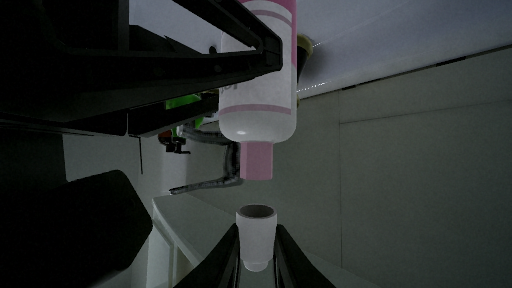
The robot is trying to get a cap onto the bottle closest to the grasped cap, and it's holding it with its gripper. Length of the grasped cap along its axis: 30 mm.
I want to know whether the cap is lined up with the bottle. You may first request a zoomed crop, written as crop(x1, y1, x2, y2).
crop(180, 130, 330, 280)
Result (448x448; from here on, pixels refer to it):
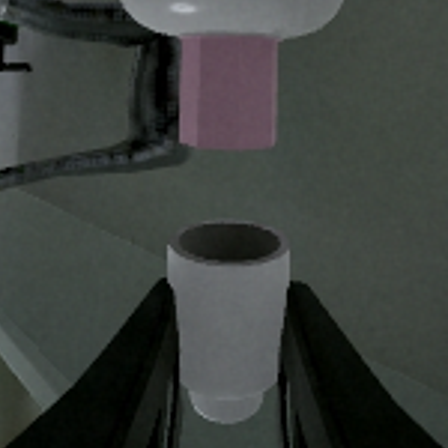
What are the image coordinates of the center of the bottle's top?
(228, 142)
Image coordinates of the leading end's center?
(229, 240)
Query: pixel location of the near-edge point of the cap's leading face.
(229, 266)
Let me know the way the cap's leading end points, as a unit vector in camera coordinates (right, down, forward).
[0.02, -1.00, 0.05]
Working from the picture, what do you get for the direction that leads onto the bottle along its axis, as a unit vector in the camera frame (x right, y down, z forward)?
[0.02, -1.00, 0.07]
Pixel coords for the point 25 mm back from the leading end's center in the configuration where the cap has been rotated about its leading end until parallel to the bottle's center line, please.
(227, 373)
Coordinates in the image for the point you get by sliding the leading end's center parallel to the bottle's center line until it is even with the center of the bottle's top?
(231, 138)
